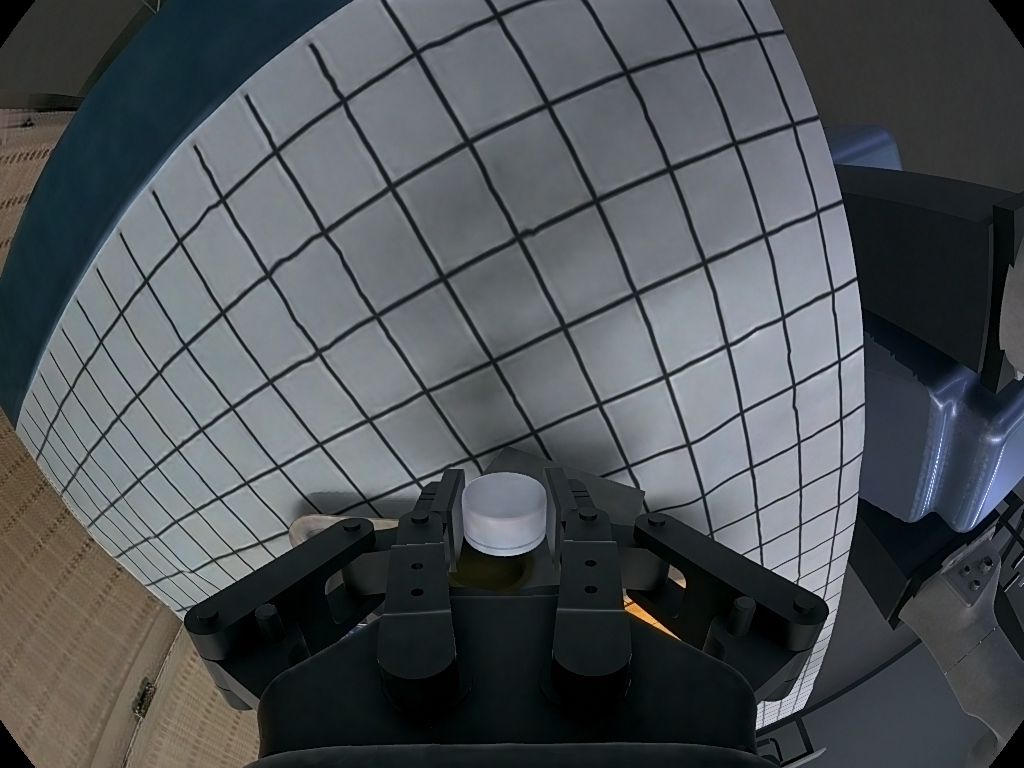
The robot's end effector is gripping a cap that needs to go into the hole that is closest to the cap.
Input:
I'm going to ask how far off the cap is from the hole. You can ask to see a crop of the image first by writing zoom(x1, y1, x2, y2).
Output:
zoom(360, 450, 580, 670)
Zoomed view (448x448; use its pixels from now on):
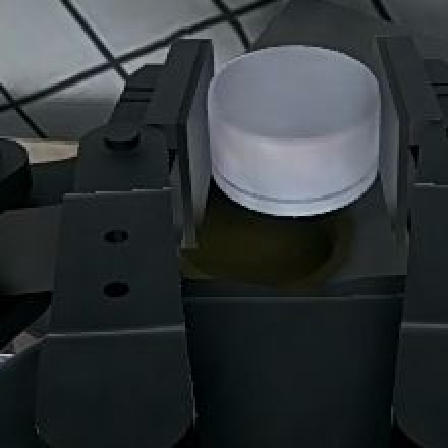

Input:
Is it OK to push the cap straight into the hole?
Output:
Not yet. Swing the cap's rear end 7° right and 8° toward the camera, pivoting on its leading end. Move the cap 6.2 mm left and 2.1 mm toward the camera. Then guide it straight in.
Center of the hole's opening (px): (254, 219)
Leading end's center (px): (294, 161)
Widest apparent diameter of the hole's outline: 171 px
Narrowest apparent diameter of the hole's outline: 128 px
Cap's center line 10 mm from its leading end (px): (293, 117)
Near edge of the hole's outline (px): (245, 287)
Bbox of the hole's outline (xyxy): [169, 158, 339, 287]
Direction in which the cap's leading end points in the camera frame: [0.01, 0.95, 0.32]
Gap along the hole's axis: 15.6 mm
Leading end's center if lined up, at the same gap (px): (260, 165)
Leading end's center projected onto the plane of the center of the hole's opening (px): (287, 215)
